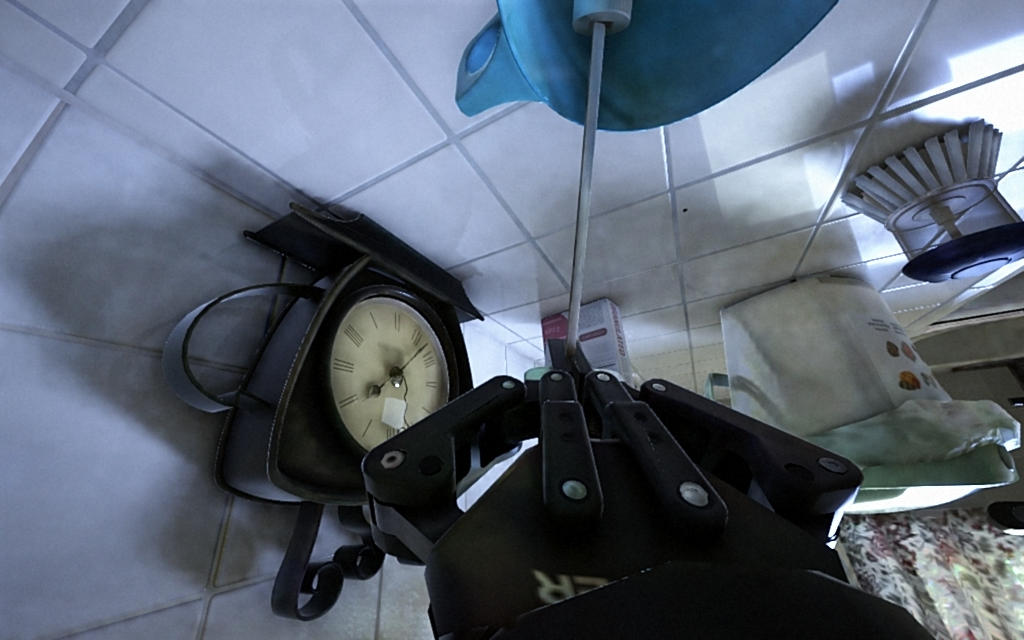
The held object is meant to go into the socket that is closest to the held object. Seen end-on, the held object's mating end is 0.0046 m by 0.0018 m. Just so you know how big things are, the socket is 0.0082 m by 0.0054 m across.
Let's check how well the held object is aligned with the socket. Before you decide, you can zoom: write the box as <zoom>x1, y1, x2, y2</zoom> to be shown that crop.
<zoom>510, 0, 650, 140</zoom>
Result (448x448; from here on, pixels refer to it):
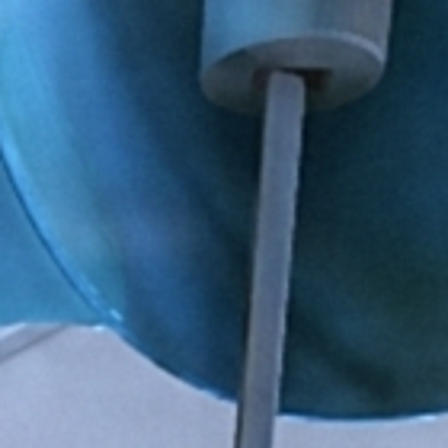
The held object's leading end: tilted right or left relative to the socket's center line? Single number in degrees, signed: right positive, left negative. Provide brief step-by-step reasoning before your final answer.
Leading end at (284, 76)
20 mm back along its center line: (263, 302)
If it were straight, that would be at (264, 303)
The difference has a component of 0.9 px left
At about 9.4 px/mm, that's 0.9 / 9.4 = 0.1 mm
Its rear end leans asin(0.1 / 20) = 0° that way
Answer: 0
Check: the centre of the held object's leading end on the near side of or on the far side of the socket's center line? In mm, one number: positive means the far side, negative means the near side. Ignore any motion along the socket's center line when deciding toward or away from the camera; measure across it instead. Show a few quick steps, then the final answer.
Leading end at (284, 76), socket at (290, 79)
Gap along the axis ≈ 1.2 mm
Pushed straight in, it lands at (285, 62)
Its miss has a component of 17.7 px to the near side
Scale that way ≈ 4.36 px/mm
Offset = 17.7 / 4.36 = 4.1 mm
Answer: -4.1
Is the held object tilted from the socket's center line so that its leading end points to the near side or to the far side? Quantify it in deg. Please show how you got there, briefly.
Leading end at (284, 76)
20 mm back along its center line: (263, 302)
If it were straight, that would be at (264, 303)
The difference has a component of 1.1 px to the near side
At about 2.38 px/mm, that's 1.1 / 2.38 = 0.5 mm
Its rear end leans asin(0.5 / 20) = 1° that way, so its leading end points to the far side
Answer: Far side, 1°
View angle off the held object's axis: 69°
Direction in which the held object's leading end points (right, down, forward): [0.03, -0.94, -0.33]
